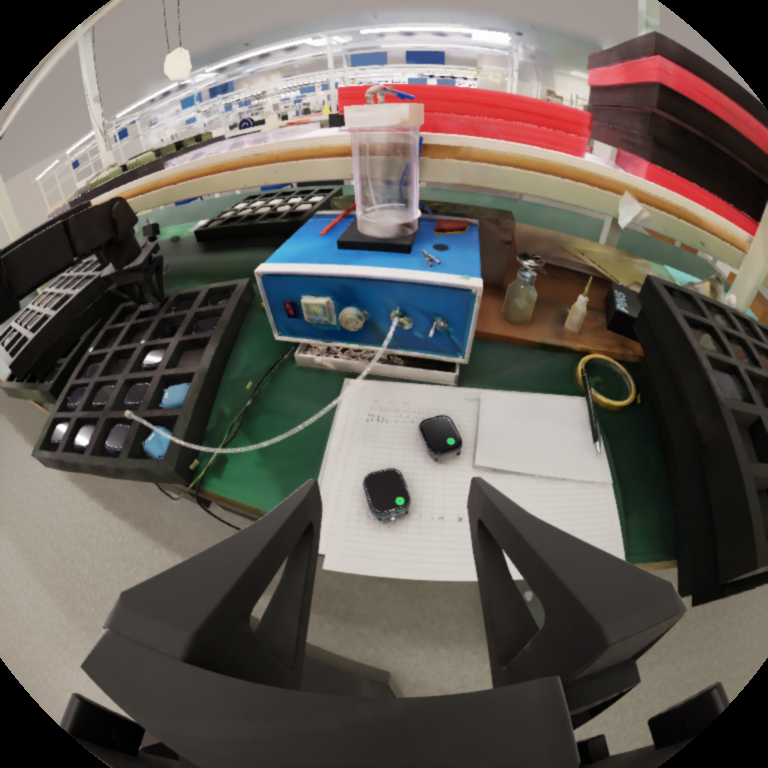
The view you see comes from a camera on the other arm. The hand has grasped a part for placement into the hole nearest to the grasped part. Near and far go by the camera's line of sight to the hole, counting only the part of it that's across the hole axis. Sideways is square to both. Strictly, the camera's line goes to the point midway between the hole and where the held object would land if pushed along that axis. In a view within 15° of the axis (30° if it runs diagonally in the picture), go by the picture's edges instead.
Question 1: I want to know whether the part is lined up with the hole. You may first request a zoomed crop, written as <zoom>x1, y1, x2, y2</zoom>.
<zoom>110, 270, 210, 370</zoom>
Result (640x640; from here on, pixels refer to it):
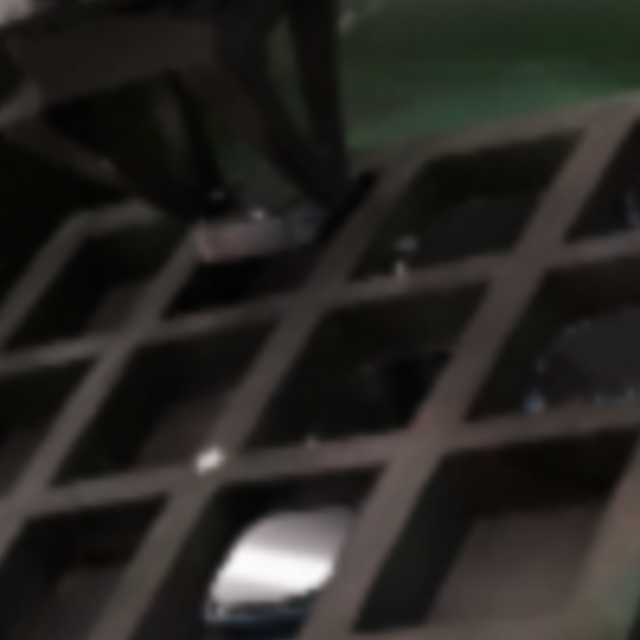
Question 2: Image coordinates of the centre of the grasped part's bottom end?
(284, 229)
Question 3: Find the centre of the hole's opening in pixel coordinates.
(270, 243)
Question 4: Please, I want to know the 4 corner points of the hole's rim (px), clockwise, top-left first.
(241, 200), (388, 166), (303, 291), (154, 323)
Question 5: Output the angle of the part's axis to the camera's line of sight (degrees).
71 deg
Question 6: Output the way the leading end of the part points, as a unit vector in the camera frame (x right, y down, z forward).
[0.04, 0.72, 0.70]
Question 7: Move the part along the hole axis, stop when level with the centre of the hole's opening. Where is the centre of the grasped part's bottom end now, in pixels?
(289, 237)
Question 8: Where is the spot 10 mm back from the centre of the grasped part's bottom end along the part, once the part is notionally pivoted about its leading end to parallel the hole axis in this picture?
(270, 201)
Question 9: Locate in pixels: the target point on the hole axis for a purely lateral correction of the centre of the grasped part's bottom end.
(266, 234)
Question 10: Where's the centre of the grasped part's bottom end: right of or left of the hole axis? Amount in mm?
Right, 5.6 mm
